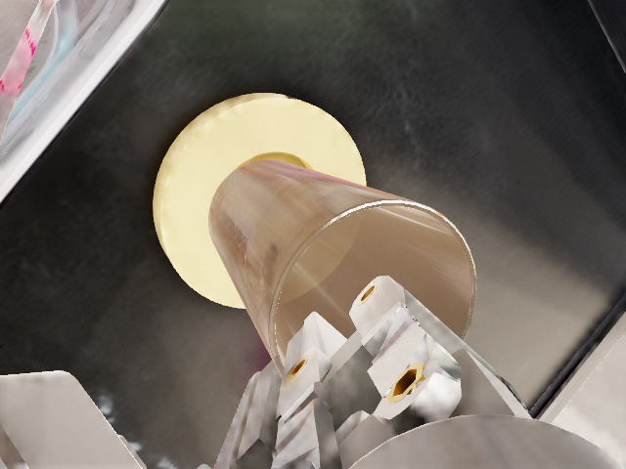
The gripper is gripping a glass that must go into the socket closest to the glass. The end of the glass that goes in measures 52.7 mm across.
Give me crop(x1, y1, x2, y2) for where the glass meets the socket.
crop(120, 60, 480, 420)
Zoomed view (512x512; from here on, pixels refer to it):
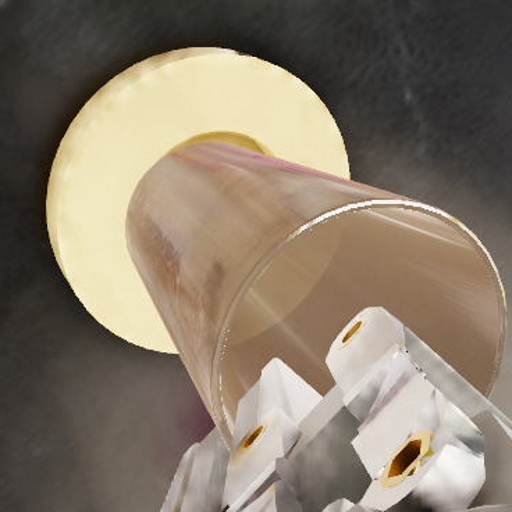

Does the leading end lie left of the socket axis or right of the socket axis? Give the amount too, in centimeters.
Left, 0.53 cm

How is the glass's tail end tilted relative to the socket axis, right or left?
Left

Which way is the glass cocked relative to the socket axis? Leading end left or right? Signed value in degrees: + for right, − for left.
5

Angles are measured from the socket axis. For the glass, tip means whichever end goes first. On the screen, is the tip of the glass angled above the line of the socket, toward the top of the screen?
No

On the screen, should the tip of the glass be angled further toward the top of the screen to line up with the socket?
Yes

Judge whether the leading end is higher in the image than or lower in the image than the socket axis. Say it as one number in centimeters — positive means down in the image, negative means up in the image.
0.07

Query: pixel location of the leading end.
(204, 222)

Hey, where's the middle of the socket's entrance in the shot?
(215, 213)

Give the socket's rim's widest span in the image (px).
168 px

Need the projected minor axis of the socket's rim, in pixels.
146 px

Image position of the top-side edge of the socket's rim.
(212, 131)

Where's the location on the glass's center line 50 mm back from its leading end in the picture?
(260, 268)

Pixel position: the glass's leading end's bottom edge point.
(209, 297)

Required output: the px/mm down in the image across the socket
2.9

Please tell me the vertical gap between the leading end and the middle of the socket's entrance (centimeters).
0.41 cm

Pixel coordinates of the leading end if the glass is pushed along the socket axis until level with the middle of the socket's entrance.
(199, 217)

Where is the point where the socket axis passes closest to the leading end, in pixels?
(220, 217)

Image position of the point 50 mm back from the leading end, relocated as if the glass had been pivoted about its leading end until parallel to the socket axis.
(274, 282)
